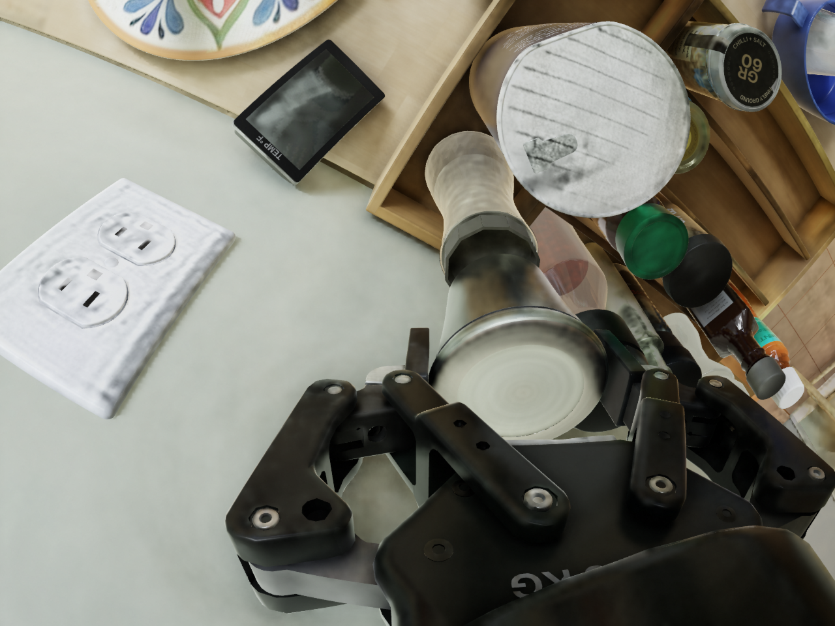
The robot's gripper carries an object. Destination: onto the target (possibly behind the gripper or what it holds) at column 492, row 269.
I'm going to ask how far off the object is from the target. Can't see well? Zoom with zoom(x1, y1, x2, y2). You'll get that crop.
zoom(270, 140, 600, 470)
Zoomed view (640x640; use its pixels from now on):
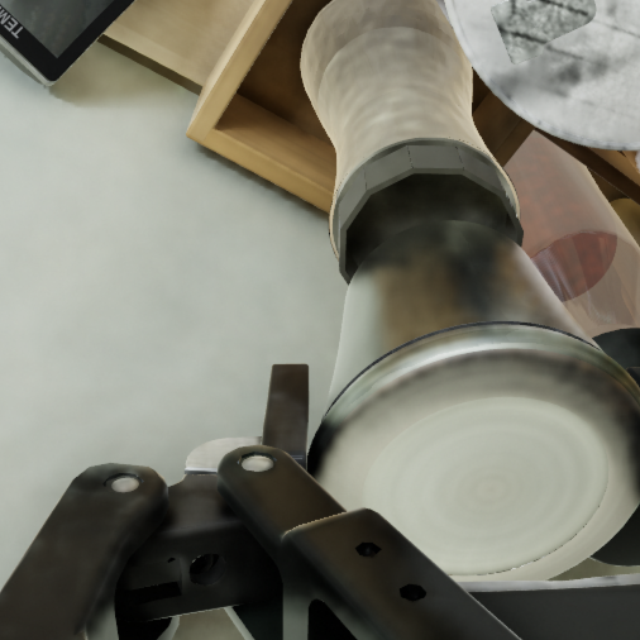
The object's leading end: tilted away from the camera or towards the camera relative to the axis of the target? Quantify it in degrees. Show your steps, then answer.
If it were straight, the object would be seen about 36° from end-on
It's seen about 33° from end-on
Its back end leans 36 - 33 = 3° towards the camera, so its leading end points away from the camera
Answer: Away, 3°
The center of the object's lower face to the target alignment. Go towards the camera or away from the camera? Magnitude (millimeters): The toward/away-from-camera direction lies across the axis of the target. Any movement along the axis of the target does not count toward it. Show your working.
Leading end at [444, 310], target at [431, 251]
Gap along the axis ≈ 4.4 mm
Pushed straight on, it lands at [442, 300]
Its miss has a component of 49.7 px away from the camera
Scale that way ≈ 3.53 px/mm
Offset = 49.7 / 3.53 = 14.1 mm
Answer: Towards, 14.1 mm
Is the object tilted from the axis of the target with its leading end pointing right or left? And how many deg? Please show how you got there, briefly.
Leading end at [444, 310]
50 mm back along its center line: [478, 452]
If it were straight, that would be at [474, 461]
The difference has a component of 4.8 px right
At about 5.25 px/mm, that's 4.8 / 5.25 = 0.9 mm
Its back end leans asin(0.9 / 50) = 1° that way, so its leading end points left
Answer: Left, 1°
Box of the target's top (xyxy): [338, 167, 522, 326]
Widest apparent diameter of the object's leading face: 200 px
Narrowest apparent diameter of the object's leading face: 168 px
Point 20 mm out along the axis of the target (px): [442, 300]
